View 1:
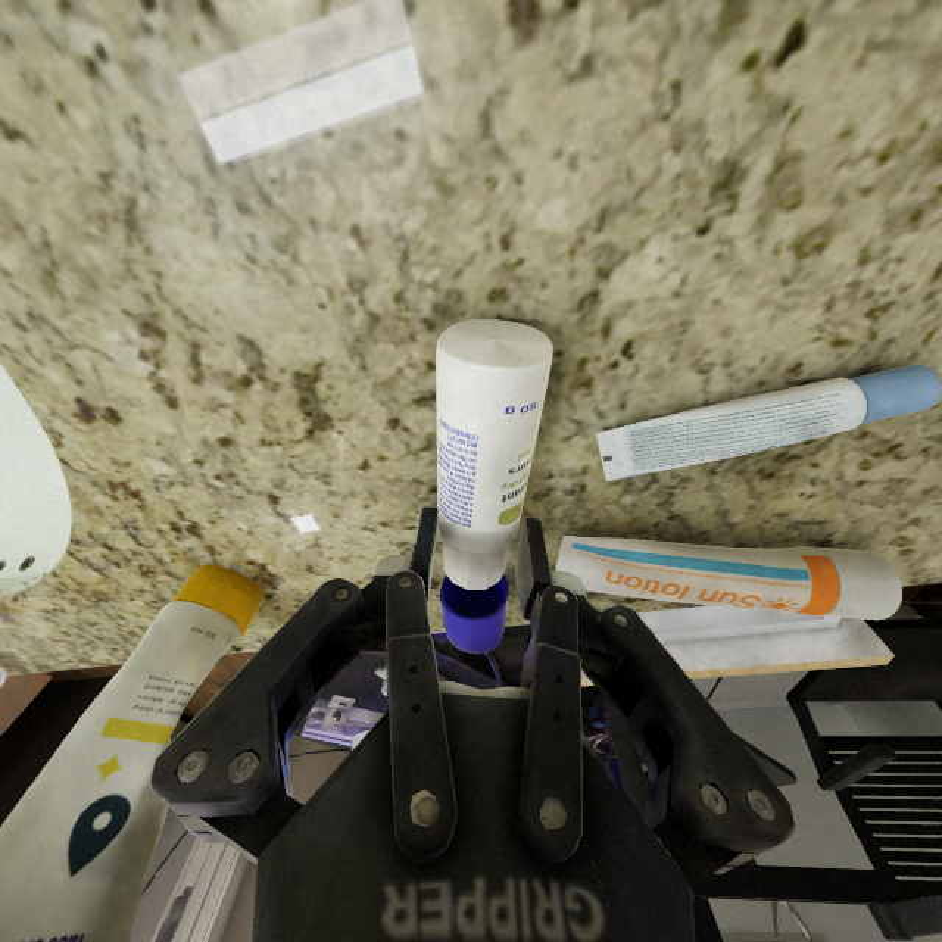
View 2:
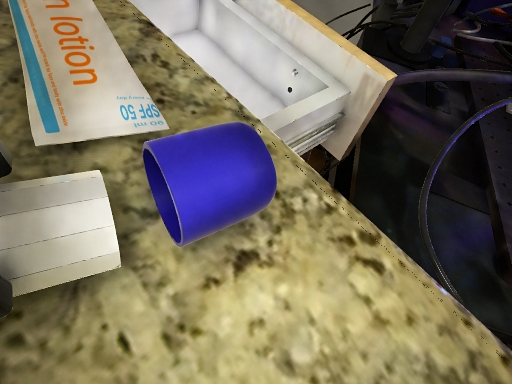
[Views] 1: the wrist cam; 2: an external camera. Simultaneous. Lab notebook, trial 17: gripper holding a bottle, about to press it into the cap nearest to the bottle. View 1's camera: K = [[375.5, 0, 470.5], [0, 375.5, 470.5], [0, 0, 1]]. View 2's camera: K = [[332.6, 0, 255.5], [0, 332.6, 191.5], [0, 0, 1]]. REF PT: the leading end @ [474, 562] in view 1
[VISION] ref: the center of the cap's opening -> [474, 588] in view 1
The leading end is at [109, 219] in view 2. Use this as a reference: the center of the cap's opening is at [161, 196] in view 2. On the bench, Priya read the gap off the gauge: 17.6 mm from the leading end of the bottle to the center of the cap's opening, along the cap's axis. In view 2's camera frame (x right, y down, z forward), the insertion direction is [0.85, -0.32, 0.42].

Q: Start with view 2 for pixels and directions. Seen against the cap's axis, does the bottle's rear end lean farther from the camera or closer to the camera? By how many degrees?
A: Closer, 3 degrees
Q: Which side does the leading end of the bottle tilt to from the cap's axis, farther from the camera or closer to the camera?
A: Farther
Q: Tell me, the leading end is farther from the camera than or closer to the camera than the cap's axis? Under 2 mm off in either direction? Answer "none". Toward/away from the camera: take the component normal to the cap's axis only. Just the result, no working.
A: Farther
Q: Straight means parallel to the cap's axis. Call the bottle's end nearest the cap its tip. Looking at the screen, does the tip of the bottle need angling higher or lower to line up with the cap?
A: Higher
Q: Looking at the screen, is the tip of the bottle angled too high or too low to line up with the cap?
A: Too low
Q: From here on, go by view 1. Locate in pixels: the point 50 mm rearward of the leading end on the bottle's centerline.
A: [480, 494]
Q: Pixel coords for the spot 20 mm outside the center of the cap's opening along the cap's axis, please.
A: [473, 564]
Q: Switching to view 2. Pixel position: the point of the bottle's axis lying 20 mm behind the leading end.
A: [38, 234]
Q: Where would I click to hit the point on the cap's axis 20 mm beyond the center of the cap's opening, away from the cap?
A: [100, 217]
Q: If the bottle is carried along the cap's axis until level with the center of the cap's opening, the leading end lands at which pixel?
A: [161, 201]
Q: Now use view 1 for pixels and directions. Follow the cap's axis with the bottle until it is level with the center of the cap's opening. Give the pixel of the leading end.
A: [475, 583]
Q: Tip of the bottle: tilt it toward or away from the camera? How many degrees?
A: Toward, 6°
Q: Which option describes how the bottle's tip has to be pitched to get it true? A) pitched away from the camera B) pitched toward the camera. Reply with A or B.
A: B
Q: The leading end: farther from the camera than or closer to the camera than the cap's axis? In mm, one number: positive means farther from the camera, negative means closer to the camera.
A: 3
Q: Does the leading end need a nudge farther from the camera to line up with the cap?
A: No
